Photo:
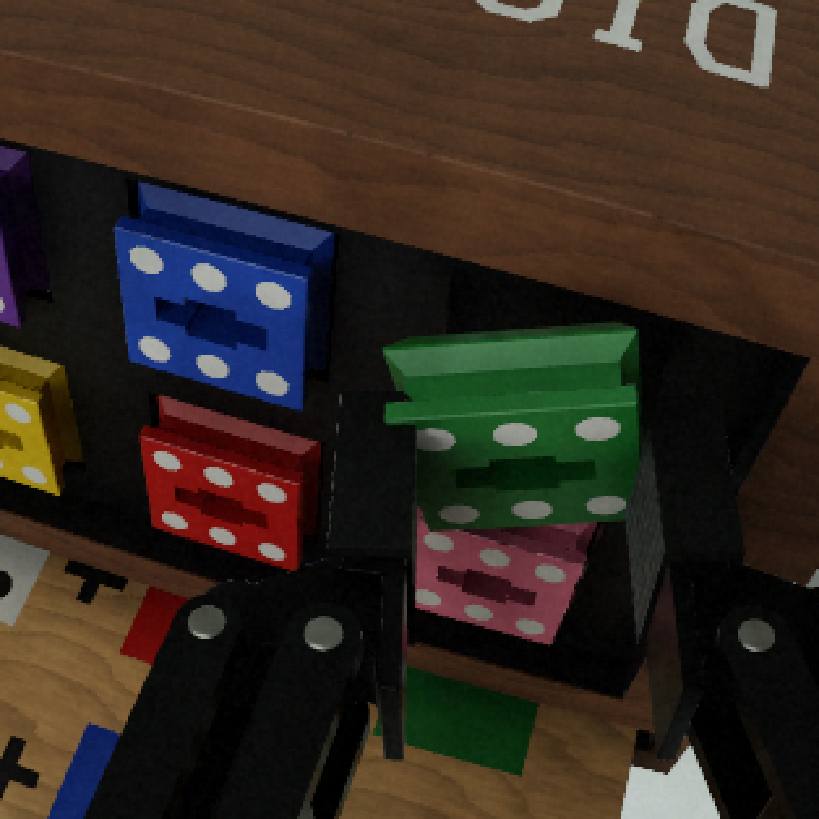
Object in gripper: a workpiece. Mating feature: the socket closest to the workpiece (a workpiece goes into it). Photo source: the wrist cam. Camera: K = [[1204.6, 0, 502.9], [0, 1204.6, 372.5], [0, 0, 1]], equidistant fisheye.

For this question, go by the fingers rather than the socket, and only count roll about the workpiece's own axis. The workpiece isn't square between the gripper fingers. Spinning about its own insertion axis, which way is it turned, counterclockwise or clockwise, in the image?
counterclockwise
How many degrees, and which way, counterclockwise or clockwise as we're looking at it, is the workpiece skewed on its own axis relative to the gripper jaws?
10.2 degrees counterclockwise
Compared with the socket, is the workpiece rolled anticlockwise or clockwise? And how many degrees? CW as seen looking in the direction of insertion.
anticlockwise, 15.3°
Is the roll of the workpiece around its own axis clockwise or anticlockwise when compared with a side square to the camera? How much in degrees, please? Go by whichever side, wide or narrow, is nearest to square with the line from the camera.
anticlockwise, 5.9°
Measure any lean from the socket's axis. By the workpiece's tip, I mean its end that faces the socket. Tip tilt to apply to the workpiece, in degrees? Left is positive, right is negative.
-14.2°
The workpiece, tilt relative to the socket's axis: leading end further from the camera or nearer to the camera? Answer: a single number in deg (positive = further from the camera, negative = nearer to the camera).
-6.2
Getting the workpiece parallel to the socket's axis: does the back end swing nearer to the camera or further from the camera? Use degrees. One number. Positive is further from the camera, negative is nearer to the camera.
-6.2
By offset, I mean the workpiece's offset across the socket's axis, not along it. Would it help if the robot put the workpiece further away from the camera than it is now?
Yes
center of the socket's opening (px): (547, 373)
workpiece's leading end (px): (522, 387)
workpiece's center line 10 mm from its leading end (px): (523, 466)
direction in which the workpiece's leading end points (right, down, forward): [0.00, -0.83, 0.56]
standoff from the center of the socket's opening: 0.013 m
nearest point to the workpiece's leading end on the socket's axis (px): (525, 452)
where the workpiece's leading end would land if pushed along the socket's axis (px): (546, 307)
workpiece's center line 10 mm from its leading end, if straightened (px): (502, 456)
